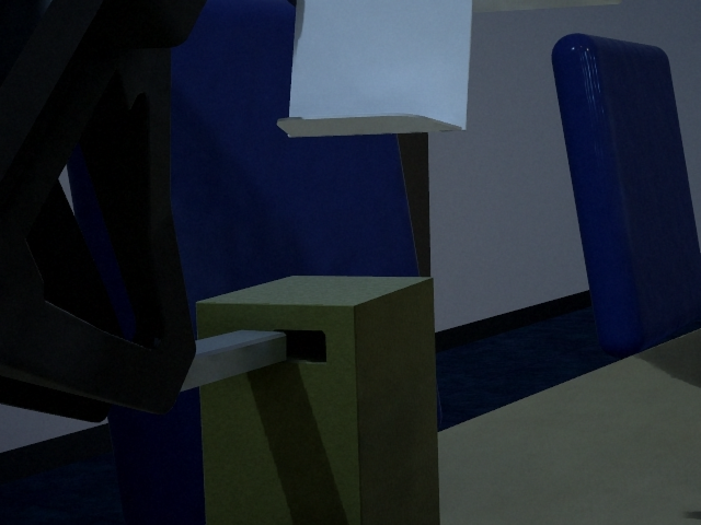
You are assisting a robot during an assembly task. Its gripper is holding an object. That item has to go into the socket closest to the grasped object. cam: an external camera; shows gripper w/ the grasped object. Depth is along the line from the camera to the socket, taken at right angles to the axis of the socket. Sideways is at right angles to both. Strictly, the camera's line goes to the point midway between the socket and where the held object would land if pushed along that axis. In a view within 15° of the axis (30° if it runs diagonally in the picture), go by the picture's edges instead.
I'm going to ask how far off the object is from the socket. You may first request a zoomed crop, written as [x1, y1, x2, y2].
[140, 230, 360, 450]
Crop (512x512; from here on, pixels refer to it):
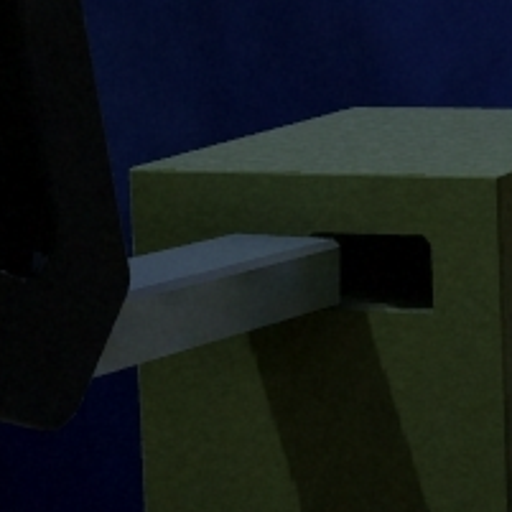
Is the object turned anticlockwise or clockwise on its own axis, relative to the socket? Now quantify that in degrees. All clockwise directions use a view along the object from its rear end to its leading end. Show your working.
Across its leading end, its midline runs from (284,236) to (284,299)
Matched to the socket, that would run from (283,236) to (284,299)
So it's rolled about 1° clockwise
Answer: Clockwise, 1°
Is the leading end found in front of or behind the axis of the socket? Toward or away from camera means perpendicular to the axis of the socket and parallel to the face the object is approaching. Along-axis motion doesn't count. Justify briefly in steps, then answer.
Leading end at (284,268), socket at (368,272)
Gap along the axis ≈ 1.0 mm
Pushed straight in, it lands at (288,266)
Its miss has a component of 72.6 px away from the viewer
Scale that way ≈ 9.52 px/mm
Offset = 72.6 / 9.52 = 7.6 mm
Answer: Behind
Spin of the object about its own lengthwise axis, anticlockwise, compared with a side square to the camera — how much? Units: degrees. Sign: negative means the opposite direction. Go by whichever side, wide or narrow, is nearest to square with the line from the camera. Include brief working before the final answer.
Across its leading end, its midline runs from (284,236) to (284,299)
Square to the camera, that would run from (276,237) to (292,298)
So it's rolled about 16° clockwise
Answer: -16
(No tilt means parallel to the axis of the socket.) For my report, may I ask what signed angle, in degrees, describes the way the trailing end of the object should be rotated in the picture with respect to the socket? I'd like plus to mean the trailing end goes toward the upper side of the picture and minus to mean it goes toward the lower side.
-3°
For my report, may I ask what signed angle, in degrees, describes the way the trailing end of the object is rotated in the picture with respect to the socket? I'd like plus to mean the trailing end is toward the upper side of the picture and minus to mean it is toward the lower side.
+3°
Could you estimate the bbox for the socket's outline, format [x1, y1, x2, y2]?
[304, 231, 433, 313]
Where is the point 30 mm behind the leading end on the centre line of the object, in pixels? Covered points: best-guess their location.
(126,309)
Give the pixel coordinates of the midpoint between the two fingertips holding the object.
(9,364)
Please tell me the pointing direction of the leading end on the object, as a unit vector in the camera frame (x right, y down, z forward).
[0.38, -0.06, 0.92]
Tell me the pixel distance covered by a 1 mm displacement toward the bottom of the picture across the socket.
10.7
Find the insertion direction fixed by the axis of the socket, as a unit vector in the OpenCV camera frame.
[0.38, -0.10, 0.92]
